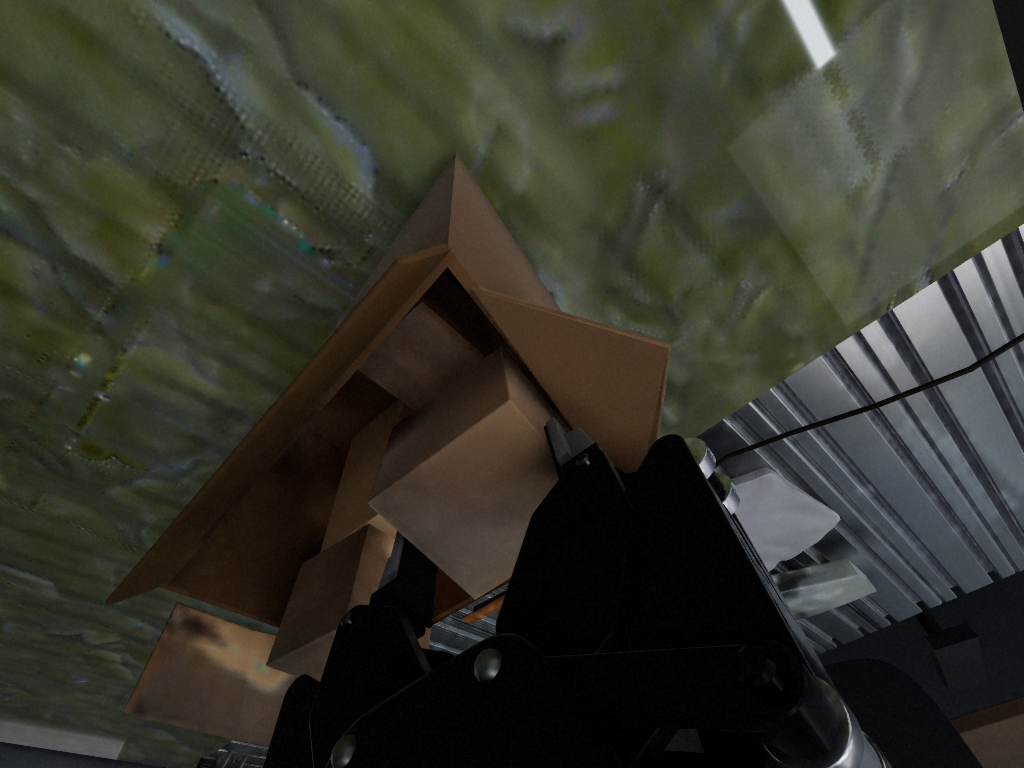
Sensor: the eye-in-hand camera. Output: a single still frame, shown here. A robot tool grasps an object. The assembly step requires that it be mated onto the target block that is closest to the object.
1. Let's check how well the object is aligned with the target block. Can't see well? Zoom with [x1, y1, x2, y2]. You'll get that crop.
[230, 180, 720, 670]
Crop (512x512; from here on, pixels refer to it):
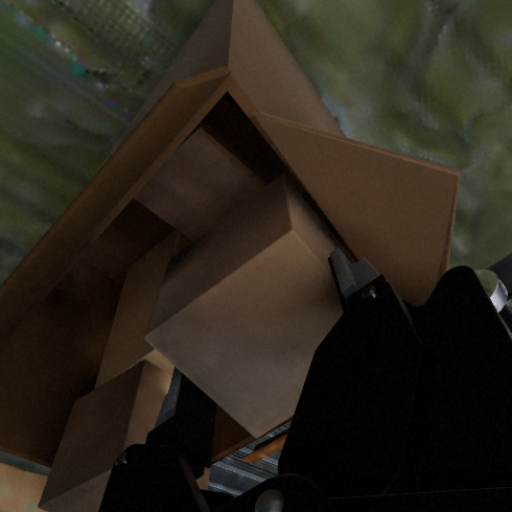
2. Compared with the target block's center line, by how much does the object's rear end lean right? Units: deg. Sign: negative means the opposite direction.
-1
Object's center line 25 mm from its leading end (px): (270, 295)
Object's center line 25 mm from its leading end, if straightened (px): (270, 308)
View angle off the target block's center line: 34°
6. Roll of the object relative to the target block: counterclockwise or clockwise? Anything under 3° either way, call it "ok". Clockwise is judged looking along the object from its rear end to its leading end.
Clockwise
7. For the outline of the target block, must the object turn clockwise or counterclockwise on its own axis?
Counterclockwise
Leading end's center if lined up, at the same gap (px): (190, 276)
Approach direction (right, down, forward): [-0.08, -0.59, 0.80]
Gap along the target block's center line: 64.2 mm
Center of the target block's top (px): (201, 193)
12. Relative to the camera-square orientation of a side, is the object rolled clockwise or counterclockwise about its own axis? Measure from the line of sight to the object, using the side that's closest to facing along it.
Counterclockwise
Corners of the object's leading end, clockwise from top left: (169, 258), (282, 172), (363, 270), (255, 344)
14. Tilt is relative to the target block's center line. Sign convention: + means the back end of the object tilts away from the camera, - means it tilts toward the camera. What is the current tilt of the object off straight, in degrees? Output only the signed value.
-14
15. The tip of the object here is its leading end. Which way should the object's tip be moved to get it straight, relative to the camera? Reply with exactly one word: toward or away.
toward
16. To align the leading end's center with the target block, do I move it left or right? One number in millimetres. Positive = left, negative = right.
32.8
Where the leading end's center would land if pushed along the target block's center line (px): (264, 183)
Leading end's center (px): (268, 264)
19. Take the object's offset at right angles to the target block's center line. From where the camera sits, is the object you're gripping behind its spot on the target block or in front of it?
In front
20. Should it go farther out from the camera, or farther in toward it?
Farther out from the camera, 8.1 mm.
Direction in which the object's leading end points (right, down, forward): [-0.08, -0.38, 0.92]
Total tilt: 14°
